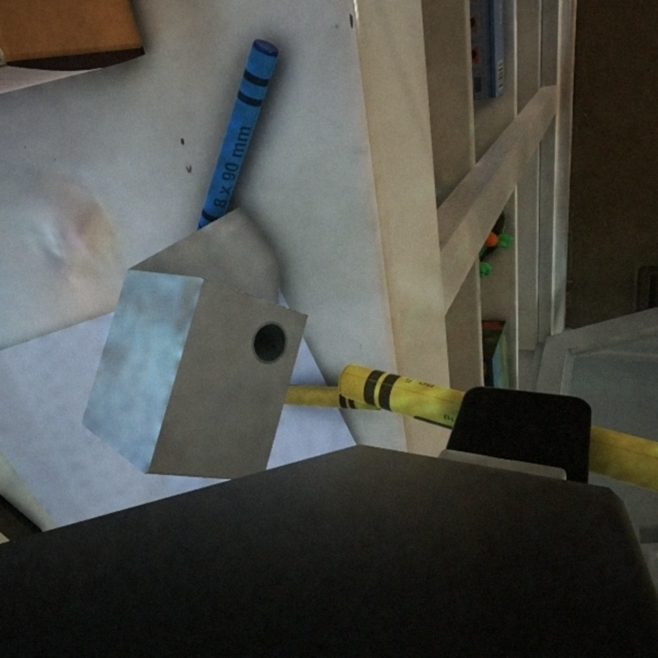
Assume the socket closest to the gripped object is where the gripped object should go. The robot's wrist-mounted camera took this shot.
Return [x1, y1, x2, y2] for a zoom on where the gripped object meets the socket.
[210, 260, 480, 530]
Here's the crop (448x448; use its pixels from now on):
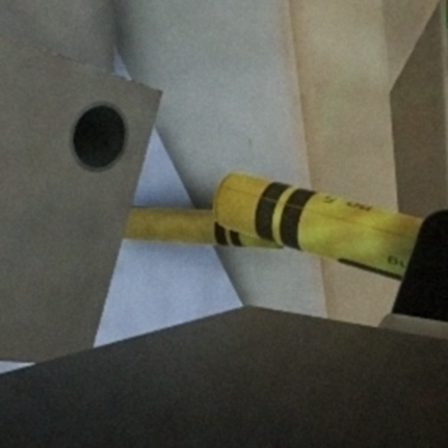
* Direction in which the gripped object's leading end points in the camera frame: [-0.80, -0.18, 0.57]
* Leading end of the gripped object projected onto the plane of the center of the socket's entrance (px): (151,177)
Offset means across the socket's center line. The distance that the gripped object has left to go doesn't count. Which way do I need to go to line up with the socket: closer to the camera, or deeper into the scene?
Closer to the camera.
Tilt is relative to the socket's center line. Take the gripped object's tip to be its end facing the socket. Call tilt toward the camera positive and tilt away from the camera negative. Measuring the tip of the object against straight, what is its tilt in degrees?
+13.3°
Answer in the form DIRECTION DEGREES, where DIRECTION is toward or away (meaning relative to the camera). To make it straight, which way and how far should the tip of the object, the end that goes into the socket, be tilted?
away 13.3
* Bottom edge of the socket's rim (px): (91,167)
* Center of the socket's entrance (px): (99,136)
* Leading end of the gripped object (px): (228,198)
